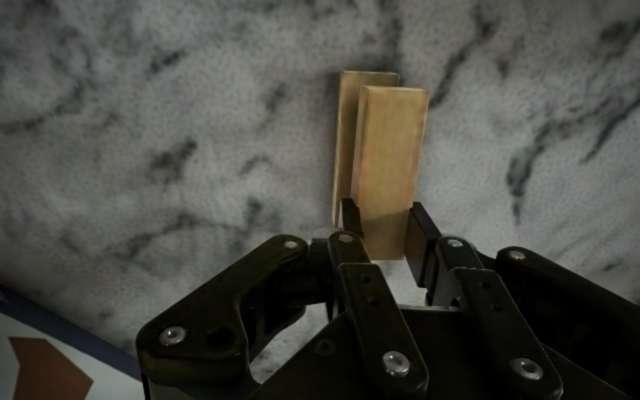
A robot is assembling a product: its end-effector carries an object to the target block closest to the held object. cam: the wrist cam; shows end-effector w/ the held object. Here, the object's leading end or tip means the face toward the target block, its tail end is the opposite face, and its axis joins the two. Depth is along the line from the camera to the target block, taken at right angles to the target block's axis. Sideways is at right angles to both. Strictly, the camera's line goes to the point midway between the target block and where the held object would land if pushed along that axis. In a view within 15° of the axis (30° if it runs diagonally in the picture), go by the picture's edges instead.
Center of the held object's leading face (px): [379, 172]
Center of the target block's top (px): [364, 157]
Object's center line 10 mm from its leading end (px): [385, 179]
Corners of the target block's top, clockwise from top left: [342, 71], [400, 73], [383, 229], [333, 228]
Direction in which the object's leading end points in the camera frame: [-0.10, -0.37, 0.92]
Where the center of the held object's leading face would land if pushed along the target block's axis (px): [375, 166]
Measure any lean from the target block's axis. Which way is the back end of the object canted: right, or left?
It's canted right.
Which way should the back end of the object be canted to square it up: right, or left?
It should be canted left.
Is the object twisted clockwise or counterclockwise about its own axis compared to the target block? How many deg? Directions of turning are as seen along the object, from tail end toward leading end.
Clockwise, 1°
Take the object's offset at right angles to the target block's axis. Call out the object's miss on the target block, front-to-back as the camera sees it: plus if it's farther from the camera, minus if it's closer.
+6.9 mm
